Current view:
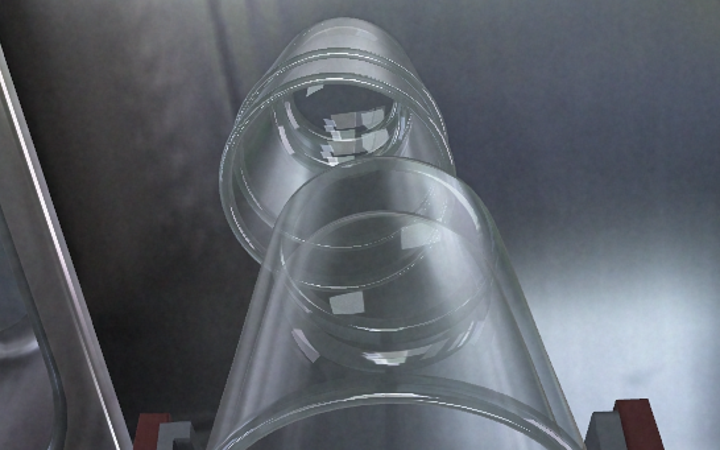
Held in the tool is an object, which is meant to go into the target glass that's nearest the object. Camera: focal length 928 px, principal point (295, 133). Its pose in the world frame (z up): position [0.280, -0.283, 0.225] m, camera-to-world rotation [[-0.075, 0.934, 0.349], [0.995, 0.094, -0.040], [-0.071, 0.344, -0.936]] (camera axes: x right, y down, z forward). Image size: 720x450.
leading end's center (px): (383, 247)
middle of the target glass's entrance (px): (336, 189)
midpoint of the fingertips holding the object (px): (390, 445)
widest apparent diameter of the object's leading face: 224 px
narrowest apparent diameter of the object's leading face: 178 px
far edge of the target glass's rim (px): (335, 286)
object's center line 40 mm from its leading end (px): (389, 420)
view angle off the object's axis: 37.5 deg
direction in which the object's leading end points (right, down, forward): [0.06, -0.51, 0.86]
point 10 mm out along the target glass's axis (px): (335, 208)
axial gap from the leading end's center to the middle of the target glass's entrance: 3.64 cm
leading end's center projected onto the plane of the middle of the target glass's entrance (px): (380, 169)
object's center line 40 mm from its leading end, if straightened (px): (388, 379)
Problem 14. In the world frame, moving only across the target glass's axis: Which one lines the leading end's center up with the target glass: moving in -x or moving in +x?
+x
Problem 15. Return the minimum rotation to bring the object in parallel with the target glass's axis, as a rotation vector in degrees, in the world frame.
[1, -10, 0]
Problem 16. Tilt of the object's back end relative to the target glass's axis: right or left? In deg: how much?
right, 0.5 deg
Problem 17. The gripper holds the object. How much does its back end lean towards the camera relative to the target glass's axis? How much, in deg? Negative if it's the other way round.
-10.4
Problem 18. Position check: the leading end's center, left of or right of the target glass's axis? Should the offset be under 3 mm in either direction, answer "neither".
right
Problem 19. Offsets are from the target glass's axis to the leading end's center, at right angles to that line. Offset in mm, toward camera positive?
4.8 mm
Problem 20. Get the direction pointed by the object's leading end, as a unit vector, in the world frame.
[-0.18, -0.02, -0.98]
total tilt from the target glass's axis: 10.4 deg
